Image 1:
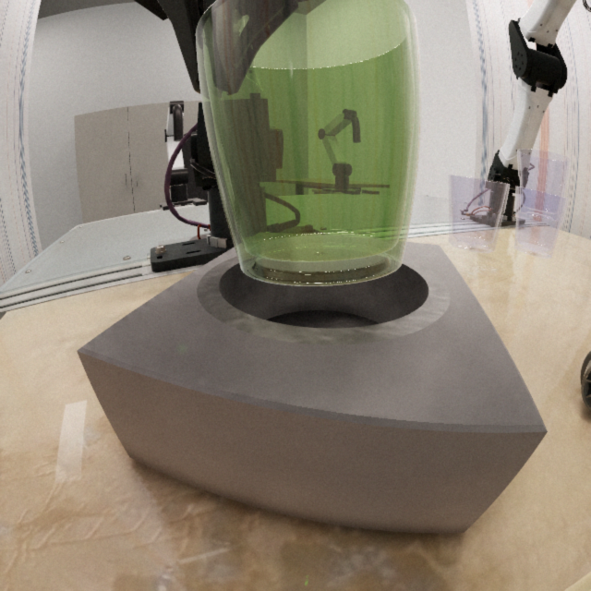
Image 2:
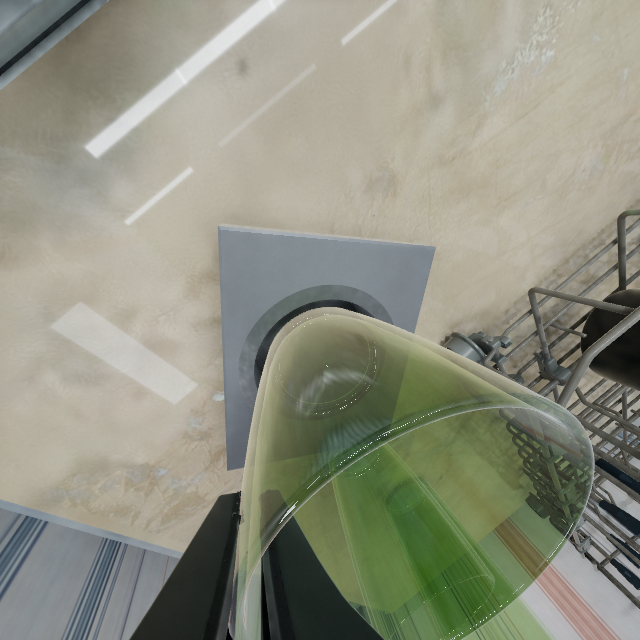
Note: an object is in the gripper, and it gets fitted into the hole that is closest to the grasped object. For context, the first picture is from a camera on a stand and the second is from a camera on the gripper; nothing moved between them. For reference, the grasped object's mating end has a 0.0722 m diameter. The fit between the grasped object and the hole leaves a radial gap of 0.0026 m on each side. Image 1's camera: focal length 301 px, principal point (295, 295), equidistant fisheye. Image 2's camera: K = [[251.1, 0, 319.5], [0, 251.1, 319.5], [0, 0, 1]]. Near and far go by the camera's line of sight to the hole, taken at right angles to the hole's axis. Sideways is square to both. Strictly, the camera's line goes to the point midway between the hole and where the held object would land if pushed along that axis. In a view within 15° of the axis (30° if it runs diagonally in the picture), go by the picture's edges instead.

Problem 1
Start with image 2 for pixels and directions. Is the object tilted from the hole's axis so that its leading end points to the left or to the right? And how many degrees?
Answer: Right, 1 deg
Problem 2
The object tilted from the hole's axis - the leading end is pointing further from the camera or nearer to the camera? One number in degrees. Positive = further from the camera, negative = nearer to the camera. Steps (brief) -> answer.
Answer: If it were straight, the object would be seen about 36° from end-on
It's seen about 32° from end-on
Its back end leans 36 - 32 = 4° nearer to the camera, so its leading end points further from the camera
Answer: 4
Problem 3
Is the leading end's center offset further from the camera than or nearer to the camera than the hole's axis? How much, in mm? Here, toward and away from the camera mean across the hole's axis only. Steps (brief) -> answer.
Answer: Image 2: leading end at (324, 361), hole at (324, 365)
Image 1: leading end at (321, 262), hole at (324, 275)
Let g be the gap along the axis, d the offset away from image 2's camera, and s the offset to the right in image 2
s ≈ 1.0 mm
In image 2 it looks -2.1 mm out along the axis: 0.6 g + 0.8 d = -2.1
In image 1 it looks 5.2 mm out along the axis: 0.94 g - 0.32 d + 0.14 s = 5.2
Solving: g = 3.6 mm, d = -5.3 mm
Answer: Nearer, 5.3 mm
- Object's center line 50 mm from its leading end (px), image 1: (315, 130)
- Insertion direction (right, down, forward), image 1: [0.01, 0.91, 0.41]
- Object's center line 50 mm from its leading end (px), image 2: (360, 425)
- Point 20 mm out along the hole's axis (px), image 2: (337, 386)
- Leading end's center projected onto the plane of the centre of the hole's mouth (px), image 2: (322, 357)
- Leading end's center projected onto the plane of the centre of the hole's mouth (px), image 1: (321, 270)
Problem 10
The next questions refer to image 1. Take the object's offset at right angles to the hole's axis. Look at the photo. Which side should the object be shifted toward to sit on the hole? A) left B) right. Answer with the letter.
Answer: B
